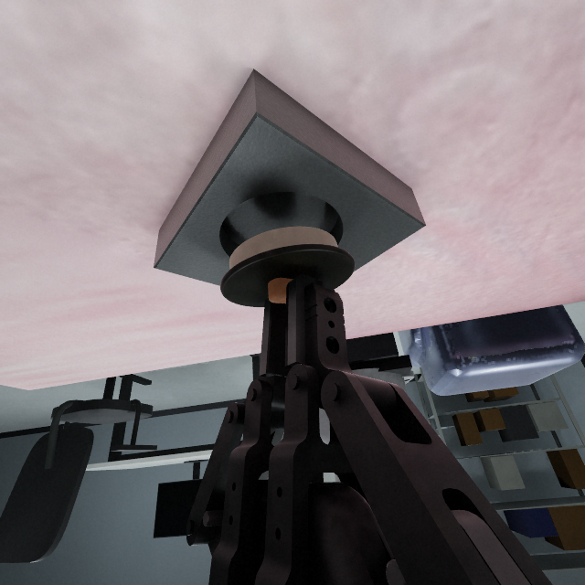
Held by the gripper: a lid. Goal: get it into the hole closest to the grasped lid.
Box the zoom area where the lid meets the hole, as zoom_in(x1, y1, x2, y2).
zoom_in(140, 140, 360, 360)
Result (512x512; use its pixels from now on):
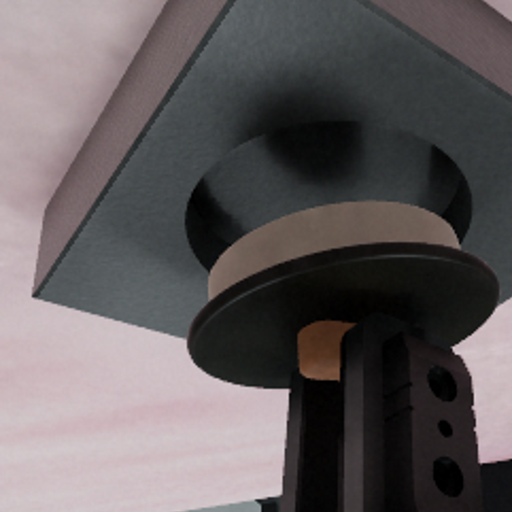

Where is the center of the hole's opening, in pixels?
(330, 230)

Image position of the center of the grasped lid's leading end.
(334, 271)

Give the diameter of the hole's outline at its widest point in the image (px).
288 px

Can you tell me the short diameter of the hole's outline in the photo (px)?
186 px

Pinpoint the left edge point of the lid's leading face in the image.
(209, 293)

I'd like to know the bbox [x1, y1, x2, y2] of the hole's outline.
[185, 120, 472, 308]

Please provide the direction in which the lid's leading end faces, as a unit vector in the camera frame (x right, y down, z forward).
[-0.19, -0.92, 0.35]

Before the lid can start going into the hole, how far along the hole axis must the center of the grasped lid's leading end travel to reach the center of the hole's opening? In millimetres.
16 mm

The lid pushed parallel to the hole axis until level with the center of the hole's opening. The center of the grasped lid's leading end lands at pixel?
(328, 208)

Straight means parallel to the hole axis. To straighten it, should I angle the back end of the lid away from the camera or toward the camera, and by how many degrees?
Toward the camera, 9 degrees

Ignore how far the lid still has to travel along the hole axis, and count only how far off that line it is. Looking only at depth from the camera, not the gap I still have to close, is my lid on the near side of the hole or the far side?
It's on the near side.

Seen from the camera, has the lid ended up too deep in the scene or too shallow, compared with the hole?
Too shallow

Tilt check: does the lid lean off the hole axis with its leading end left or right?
Left

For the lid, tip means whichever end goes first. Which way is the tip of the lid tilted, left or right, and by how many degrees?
Left, 6 degrees
